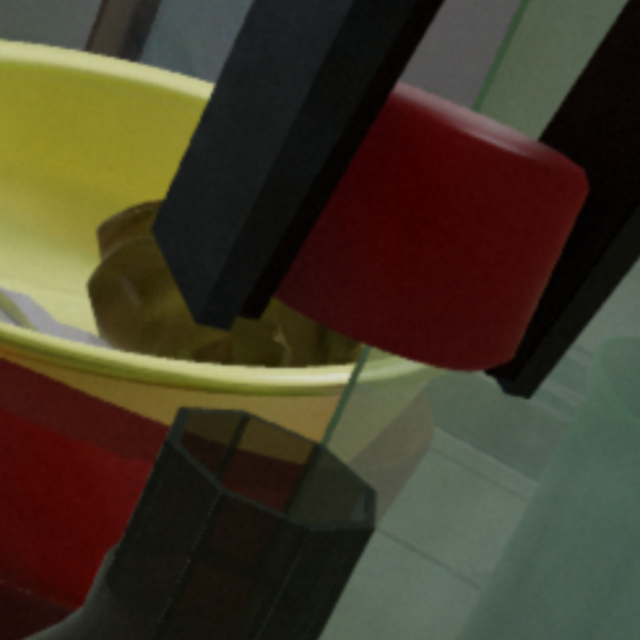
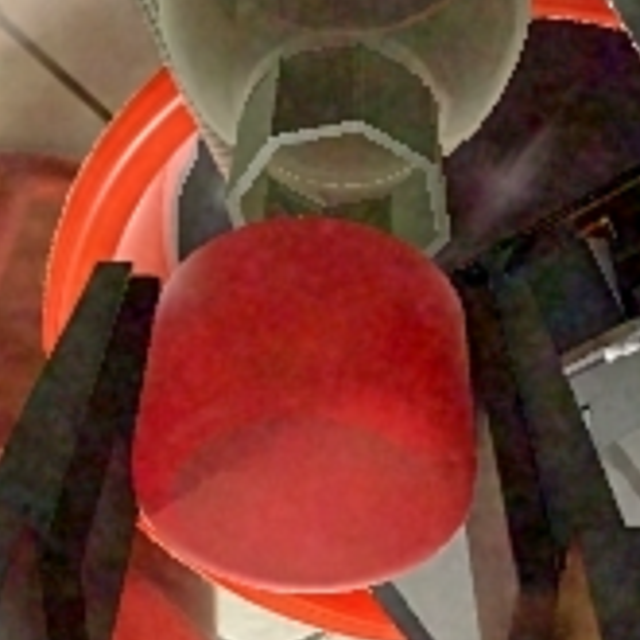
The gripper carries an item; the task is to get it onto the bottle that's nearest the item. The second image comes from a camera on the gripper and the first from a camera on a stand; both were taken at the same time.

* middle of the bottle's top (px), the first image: [276, 465]
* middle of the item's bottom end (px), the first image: [368, 314]
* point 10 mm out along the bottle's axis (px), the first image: [313, 387]
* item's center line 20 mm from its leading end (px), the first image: [442, 137]
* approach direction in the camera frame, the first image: [-0.41, 0.84, 0.35]
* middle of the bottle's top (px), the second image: [338, 219]
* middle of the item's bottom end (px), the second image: [310, 327]
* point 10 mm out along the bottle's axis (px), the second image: [337, 270]
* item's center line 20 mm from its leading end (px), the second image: [303, 480]
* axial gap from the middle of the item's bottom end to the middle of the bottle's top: 19.5 mm
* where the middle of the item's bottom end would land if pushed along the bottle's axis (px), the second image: [314, 220]
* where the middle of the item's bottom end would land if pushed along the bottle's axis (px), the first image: [295, 466]

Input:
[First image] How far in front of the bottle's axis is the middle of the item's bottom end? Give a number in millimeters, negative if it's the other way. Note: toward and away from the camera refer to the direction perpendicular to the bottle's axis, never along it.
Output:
-1.9

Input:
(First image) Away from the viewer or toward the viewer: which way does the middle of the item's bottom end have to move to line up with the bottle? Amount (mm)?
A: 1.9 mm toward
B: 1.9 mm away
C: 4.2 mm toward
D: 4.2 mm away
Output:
A

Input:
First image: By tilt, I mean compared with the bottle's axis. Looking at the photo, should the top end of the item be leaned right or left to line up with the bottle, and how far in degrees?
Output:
Right, 3°

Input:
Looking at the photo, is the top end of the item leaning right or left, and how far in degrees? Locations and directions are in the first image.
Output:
Left, 3°

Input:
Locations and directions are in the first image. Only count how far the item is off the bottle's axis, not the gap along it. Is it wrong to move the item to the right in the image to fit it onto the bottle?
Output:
Yes

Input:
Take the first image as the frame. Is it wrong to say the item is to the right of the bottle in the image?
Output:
No

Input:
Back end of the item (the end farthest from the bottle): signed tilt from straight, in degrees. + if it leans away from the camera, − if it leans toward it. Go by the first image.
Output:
4°
